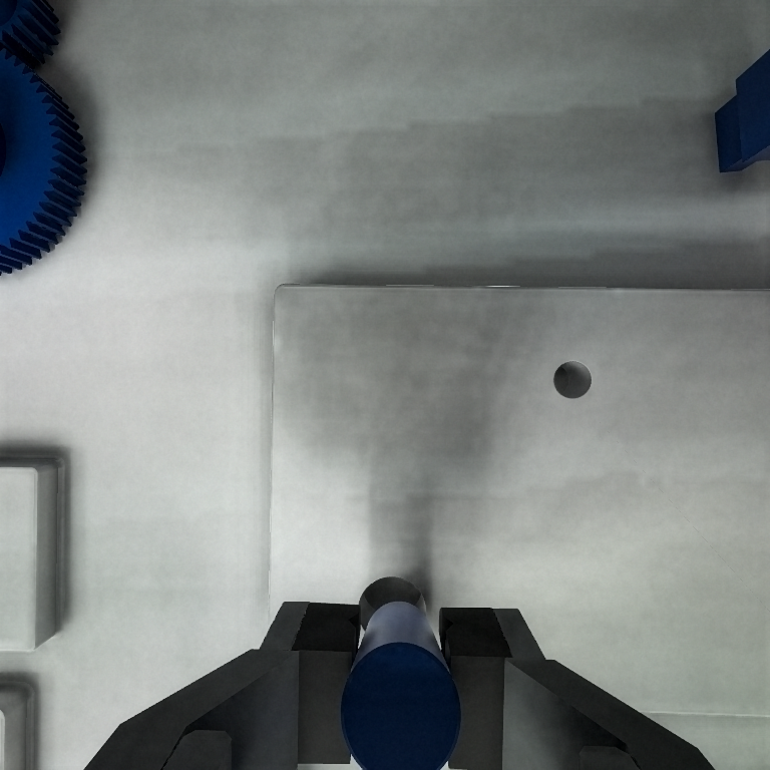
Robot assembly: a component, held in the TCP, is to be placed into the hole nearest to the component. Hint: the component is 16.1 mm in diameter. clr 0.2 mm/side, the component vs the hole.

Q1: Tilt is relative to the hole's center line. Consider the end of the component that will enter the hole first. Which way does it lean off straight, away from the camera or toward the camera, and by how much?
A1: Away from the camera, 21°
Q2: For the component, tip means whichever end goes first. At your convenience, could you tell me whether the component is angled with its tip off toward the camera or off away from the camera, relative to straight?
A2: Away
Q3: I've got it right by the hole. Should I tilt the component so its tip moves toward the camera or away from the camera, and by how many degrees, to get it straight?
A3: Tip toward the camera, 21°
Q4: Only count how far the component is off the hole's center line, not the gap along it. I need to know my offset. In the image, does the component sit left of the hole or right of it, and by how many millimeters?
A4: Right of it, 2 mm
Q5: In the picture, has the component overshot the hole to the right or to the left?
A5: It has overshot to the right.
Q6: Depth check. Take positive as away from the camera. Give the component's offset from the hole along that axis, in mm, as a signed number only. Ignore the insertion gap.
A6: +4
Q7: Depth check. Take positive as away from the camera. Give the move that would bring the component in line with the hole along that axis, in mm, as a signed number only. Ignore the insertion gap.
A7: -4
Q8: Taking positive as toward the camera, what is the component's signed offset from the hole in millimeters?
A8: -4 mm
